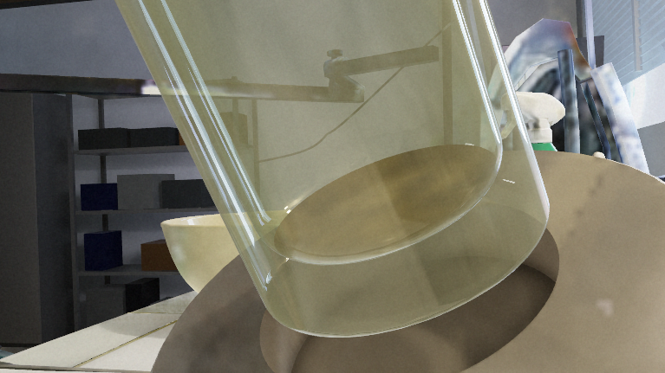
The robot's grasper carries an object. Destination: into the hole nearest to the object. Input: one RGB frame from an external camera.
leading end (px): [403, 250]
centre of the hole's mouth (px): [400, 282]
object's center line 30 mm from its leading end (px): [330, 66]
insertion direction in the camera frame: [0.36, 0.86, 0.38]
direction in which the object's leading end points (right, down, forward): [0.37, 0.88, 0.31]
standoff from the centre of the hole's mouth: 3 mm
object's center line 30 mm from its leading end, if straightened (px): [333, 68]
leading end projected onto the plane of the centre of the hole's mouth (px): [409, 266]
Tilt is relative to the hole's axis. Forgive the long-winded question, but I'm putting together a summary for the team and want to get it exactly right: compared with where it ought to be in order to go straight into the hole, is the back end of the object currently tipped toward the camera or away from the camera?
Away
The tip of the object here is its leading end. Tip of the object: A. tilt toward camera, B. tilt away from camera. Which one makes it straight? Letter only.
B
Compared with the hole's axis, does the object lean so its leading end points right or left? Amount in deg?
right, 1 deg
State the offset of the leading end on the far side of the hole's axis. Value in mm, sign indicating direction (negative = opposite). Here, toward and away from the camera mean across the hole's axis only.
3
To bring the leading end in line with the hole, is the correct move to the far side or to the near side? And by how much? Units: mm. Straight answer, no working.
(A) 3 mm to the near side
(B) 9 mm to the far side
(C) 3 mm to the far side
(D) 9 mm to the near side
A
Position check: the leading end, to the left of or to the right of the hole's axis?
right
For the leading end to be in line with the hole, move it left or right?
left
